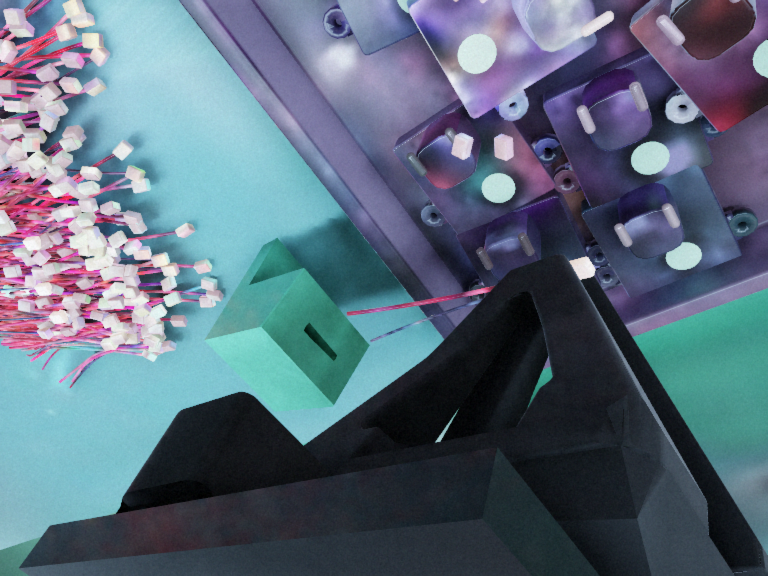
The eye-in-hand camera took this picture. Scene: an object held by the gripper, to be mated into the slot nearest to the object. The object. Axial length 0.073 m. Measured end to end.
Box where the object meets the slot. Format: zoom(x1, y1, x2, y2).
zoom(220, 210, 470, 460)
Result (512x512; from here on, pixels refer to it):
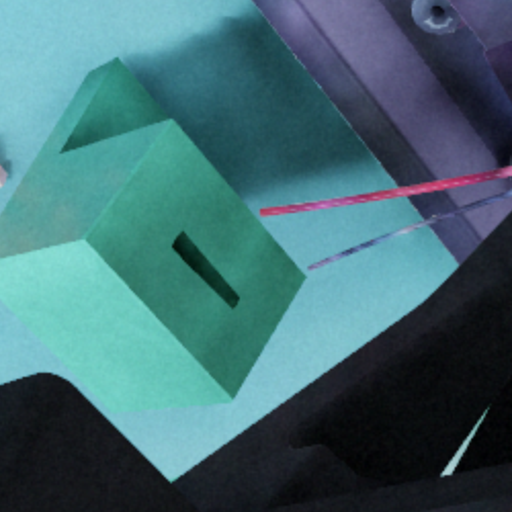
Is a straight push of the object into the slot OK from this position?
No. Swing the object's back end 2° down in the image and 3° toward the camera, pivoting on its leading end. Shift the object 2.3 mm down in the image and 2.1 mm toward the camera. Then slide it straight in.
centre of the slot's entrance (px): [206, 271]
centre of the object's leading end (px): [285, 240]
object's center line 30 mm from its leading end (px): [450, 198]
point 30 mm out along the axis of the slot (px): [350, 244]
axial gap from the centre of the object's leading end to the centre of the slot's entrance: 15.7 mm
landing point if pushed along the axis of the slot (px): [214, 254]
